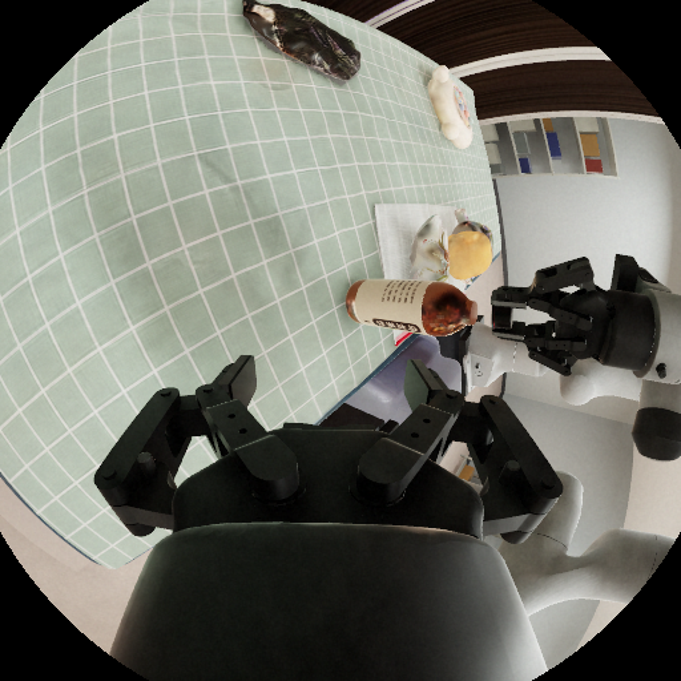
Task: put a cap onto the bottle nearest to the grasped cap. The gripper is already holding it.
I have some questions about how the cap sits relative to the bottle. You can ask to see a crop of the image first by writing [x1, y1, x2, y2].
[430, 230, 570, 370]
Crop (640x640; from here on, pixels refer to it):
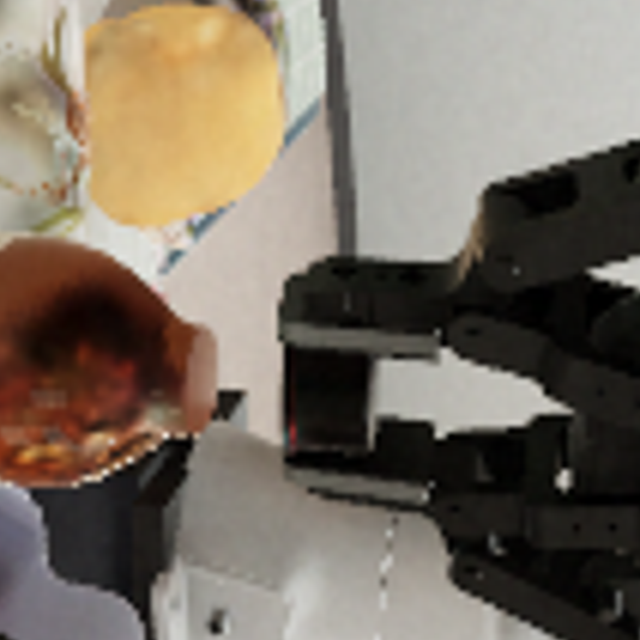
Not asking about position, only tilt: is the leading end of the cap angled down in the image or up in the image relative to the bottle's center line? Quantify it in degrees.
down, 3.0°
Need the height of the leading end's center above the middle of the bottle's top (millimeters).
22 mm
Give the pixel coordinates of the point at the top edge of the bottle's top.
[207, 325]
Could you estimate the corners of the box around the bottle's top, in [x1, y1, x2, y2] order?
[184, 325, 219, 435]
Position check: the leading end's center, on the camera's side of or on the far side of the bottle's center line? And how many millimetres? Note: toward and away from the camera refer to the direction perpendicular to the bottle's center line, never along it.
Can't tell exactly from this view: somewhere between 16 mm to the camera's side and 4 mm to the far side. A closer look or another angle would help.
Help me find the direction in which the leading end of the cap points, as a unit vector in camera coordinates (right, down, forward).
[-0.76, -0.10, 0.64]
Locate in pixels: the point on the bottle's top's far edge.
[218, 382]
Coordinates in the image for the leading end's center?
[290, 380]
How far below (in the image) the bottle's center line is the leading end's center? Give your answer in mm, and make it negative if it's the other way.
-3
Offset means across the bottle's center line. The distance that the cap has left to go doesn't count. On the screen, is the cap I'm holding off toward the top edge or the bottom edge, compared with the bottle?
top
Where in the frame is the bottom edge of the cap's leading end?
[285, 452]
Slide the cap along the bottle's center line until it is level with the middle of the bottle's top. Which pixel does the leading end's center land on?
[205, 369]
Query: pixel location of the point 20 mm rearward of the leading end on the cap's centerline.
[371, 386]
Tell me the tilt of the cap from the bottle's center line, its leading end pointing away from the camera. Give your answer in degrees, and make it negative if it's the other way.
-6.7
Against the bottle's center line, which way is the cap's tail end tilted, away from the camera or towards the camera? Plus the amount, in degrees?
away, 6.7°
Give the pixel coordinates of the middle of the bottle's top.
[202, 380]
